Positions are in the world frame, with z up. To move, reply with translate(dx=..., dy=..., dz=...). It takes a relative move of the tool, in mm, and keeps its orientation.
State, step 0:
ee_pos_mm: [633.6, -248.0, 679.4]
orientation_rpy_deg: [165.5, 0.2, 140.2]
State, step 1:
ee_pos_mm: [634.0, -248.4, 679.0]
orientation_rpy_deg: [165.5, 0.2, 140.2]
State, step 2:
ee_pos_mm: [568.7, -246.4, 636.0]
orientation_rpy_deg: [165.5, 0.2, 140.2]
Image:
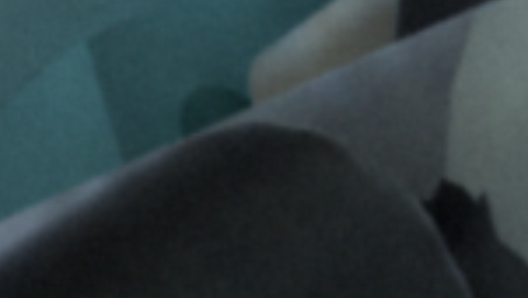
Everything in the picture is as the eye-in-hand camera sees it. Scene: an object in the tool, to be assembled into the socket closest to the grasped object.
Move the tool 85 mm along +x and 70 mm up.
translate(dx=85.0, dy=0.0, dz=70.0)
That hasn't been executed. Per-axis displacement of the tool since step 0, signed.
[-64.9, 1.6, -43.4]
